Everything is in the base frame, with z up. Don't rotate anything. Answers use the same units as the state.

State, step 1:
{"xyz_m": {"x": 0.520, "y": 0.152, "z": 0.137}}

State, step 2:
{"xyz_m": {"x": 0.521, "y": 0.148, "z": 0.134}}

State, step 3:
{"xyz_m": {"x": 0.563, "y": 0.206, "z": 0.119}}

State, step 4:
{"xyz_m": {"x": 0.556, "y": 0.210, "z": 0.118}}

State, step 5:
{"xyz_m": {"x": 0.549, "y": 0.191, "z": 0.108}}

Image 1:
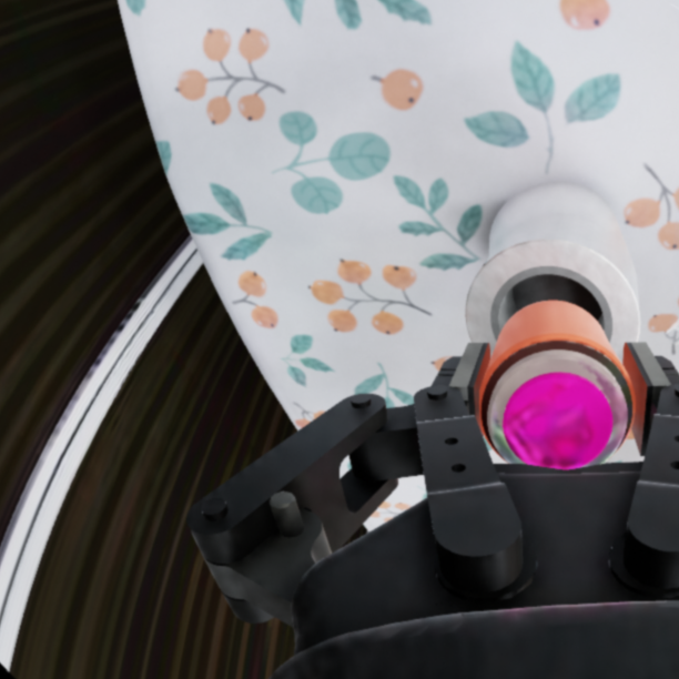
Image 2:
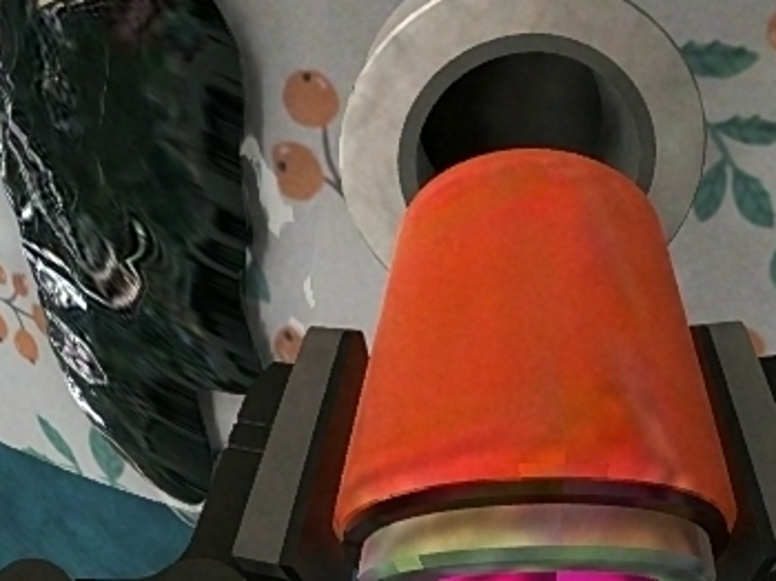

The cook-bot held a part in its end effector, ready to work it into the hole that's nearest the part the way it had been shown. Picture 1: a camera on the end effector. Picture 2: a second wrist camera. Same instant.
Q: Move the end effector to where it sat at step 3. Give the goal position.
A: {"x": 0.563, "y": 0.206, "z": 0.119}
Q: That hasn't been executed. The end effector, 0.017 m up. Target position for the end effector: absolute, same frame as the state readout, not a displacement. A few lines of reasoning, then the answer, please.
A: Now at {"x": 0.549, "y": 0.191, "z": 0.108}
Move by {"x": 0.000, "y": 0.000, "z": 0.017}
x: 0.549 + 0.000 = 0.549
y: 0.191 + 0.000 = 0.191
z: 0.108 + 0.017 = 0.125
=> {"x": 0.549, "y": 0.191, "z": 0.125}
